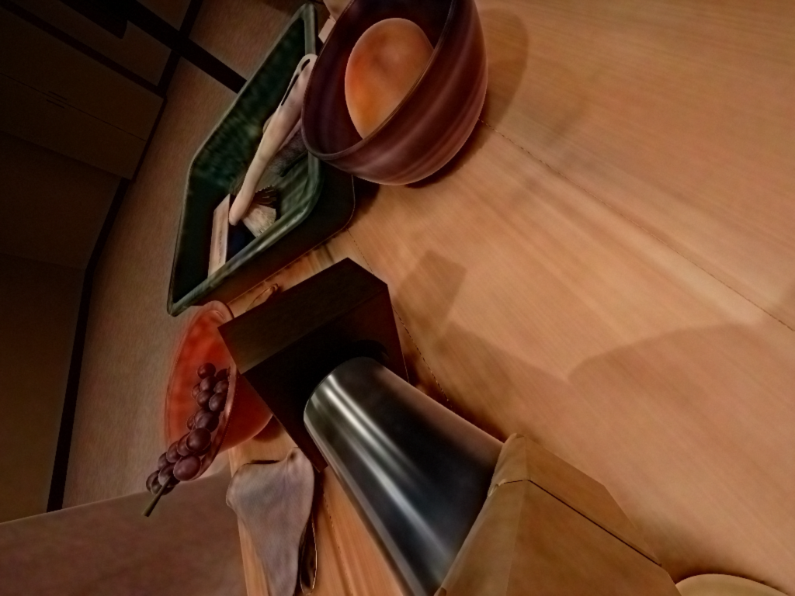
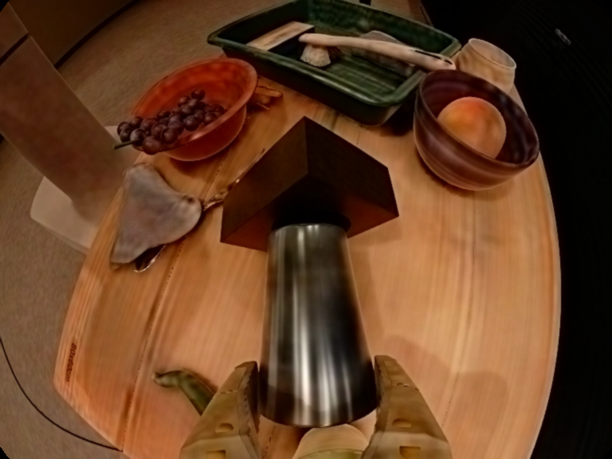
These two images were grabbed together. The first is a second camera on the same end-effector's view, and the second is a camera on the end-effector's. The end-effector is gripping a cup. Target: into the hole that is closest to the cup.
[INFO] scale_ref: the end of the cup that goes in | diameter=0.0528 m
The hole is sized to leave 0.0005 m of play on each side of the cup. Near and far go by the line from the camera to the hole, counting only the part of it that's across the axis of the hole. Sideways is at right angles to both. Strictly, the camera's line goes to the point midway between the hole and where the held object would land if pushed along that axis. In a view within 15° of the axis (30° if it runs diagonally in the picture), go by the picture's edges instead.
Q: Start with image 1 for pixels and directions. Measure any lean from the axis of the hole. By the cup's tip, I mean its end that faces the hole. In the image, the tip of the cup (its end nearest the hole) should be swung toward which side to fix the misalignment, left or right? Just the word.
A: right
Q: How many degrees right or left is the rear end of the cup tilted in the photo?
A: 4° right.
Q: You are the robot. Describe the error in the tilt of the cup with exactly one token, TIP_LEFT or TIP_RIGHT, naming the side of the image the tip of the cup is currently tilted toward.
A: TIP_LEFT
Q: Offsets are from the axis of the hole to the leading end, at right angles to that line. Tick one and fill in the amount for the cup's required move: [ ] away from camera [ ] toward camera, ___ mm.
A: Away from camera, 6.9 mm
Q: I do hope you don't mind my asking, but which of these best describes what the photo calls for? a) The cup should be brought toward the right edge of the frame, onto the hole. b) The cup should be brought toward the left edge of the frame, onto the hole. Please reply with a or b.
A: a
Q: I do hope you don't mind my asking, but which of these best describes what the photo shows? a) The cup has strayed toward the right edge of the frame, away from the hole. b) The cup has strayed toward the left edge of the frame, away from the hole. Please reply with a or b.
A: b
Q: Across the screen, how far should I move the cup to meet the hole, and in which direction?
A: 7.7 mm to the right
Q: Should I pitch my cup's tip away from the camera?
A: Yes.
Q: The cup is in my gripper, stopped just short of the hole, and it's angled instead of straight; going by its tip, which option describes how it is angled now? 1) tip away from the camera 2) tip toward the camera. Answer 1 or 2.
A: 2
